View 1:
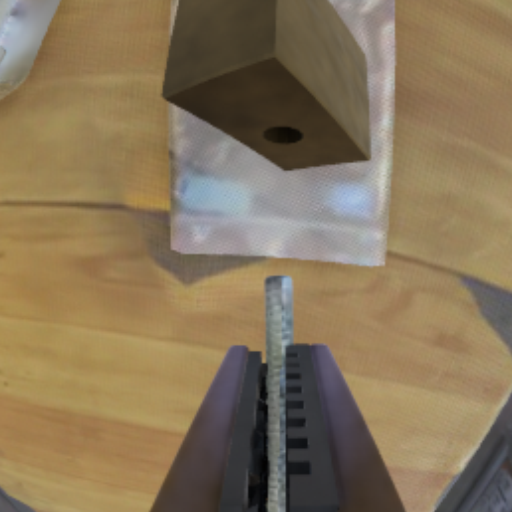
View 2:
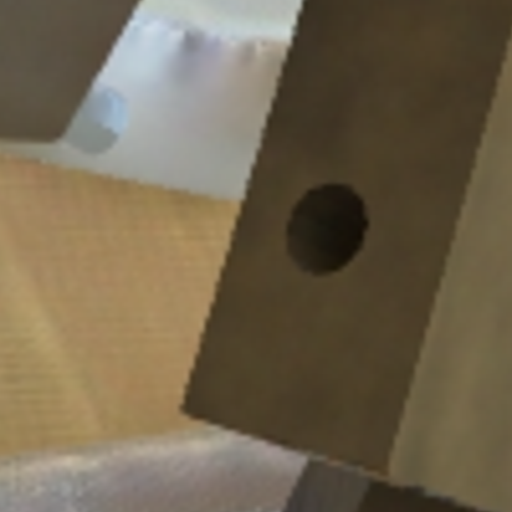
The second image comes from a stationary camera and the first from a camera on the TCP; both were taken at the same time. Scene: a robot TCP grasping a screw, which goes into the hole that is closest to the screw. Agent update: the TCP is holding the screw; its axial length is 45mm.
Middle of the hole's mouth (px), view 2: (325, 228)
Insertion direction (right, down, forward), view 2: [0.65, 0.29, 0.70]
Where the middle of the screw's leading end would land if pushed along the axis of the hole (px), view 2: (325, 231)
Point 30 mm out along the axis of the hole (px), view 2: (67, 102)
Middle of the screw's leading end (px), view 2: (101, 123)
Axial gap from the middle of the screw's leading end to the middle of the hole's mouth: 2.64 cm
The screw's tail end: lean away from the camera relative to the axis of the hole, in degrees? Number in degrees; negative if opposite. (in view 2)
-3.5
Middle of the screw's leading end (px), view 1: (278, 276)
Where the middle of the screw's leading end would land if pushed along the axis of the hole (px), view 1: (283, 136)
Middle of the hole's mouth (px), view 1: (282, 135)
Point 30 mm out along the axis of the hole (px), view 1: (276, 297)
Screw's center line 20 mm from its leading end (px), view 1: (279, 394)
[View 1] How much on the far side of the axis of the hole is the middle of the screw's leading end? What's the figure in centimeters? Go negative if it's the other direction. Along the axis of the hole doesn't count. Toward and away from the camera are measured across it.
+0.02
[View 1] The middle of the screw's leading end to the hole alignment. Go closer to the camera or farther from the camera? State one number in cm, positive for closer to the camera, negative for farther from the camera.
+0.02
